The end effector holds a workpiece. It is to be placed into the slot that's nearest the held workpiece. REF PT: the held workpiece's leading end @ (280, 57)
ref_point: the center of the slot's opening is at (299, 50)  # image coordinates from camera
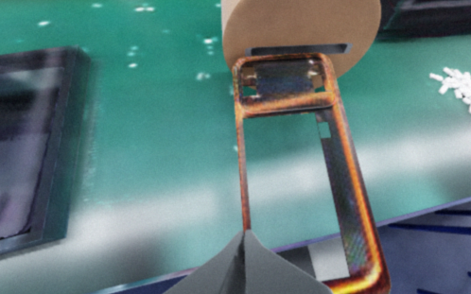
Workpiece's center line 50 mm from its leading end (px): (290, 112)
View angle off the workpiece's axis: 51.4 degrees
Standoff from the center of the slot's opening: 4.4 mm
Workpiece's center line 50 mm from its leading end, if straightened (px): (291, 109)
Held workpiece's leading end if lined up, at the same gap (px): (300, 54)
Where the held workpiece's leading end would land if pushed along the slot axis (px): (280, 53)
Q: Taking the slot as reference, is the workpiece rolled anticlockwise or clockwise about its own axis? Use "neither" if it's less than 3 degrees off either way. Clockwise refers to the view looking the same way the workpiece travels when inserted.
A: neither
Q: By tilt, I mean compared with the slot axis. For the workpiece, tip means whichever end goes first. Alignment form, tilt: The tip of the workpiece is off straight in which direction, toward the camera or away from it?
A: The tip is off straight by 5.3° toward the camera.
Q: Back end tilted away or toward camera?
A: away
